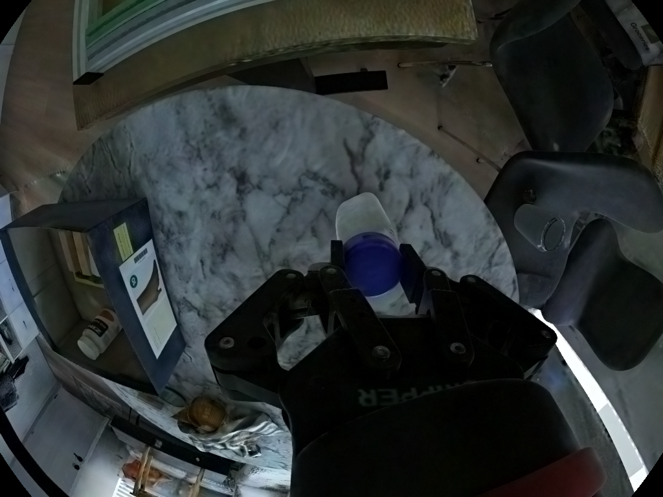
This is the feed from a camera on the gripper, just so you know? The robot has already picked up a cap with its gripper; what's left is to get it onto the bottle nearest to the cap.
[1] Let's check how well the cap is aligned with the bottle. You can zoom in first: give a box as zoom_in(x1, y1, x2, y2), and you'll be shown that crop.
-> zoom_in(260, 160, 470, 370)
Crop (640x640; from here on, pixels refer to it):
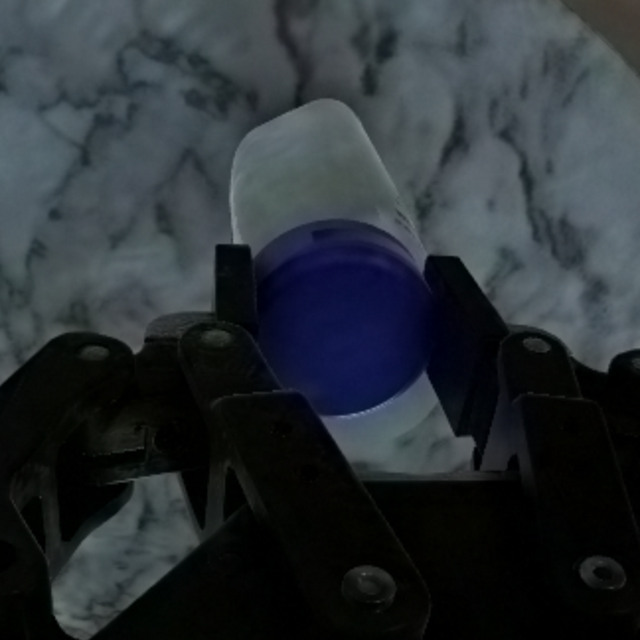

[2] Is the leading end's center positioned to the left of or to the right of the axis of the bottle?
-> left

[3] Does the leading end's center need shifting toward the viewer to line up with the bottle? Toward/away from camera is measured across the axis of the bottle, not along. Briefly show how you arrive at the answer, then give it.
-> Leading end at (330, 302), bottle at (368, 384)
Gap along the axis ≈ 2.8 mm
Pushed straight on, it lands at (329, 296)
Its miss has a component of 94.9 px toward the viewer
Scale that way ≈ 3.78 px/mm
Offset = 94.9 / 3.78 = 25.1 mm
Answer: no

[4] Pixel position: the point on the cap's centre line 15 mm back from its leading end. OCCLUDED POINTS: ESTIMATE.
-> (340, 338)

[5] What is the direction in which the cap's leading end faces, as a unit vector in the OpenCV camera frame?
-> [0.00, -0.44, 0.90]
